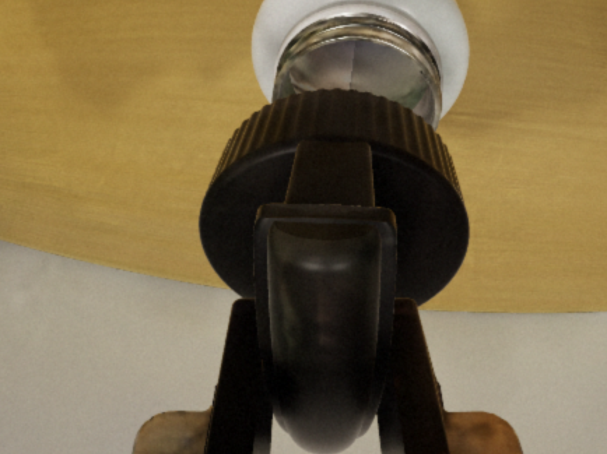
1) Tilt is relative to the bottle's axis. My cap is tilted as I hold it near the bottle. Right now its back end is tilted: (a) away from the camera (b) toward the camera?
b
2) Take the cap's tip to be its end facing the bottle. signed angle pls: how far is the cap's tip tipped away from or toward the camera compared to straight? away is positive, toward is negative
+5°
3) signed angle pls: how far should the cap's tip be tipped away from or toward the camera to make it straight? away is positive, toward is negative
-5°
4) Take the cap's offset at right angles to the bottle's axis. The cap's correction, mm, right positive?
2.9 mm
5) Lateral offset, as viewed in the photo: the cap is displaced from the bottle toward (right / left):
Left
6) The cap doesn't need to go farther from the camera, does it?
No, it doesn't.
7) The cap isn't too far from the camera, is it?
Yes, it is.
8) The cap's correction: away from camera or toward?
Toward the camera.
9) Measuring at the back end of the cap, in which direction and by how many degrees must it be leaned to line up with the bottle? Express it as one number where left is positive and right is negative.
+3°
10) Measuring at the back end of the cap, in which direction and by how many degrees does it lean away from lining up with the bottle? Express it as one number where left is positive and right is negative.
-3°
